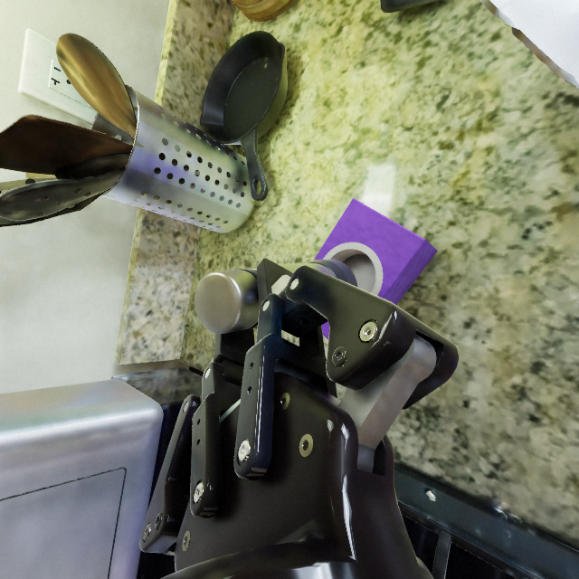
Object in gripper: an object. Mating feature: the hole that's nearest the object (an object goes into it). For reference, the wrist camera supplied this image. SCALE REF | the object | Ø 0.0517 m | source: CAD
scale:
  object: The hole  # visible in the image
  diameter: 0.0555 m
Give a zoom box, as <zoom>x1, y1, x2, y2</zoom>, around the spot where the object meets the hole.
<zoom>170, 140, 470, 440</zoom>
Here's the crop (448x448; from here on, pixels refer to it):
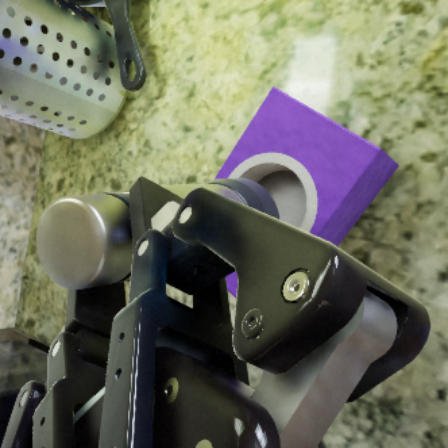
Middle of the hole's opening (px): (264, 205)
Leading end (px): (237, 222)
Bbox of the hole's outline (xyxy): [227, 162, 306, 248]
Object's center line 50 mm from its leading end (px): (198, 227)
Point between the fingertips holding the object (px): (126, 232)
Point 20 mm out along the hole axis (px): (250, 201)
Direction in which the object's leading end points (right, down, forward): [0.50, -0.05, 0.86]
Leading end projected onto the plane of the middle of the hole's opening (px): (263, 227)
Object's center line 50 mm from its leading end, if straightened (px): (189, 213)
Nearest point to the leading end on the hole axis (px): (239, 198)
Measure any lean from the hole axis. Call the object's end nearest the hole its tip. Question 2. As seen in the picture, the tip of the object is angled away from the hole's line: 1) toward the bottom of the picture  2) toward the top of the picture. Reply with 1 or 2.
2
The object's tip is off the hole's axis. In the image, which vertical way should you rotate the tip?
Down
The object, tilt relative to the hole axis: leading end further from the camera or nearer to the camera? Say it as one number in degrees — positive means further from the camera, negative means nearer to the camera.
8
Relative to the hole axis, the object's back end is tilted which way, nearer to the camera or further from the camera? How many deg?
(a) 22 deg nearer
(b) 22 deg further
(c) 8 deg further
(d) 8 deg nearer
d
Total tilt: 10 deg
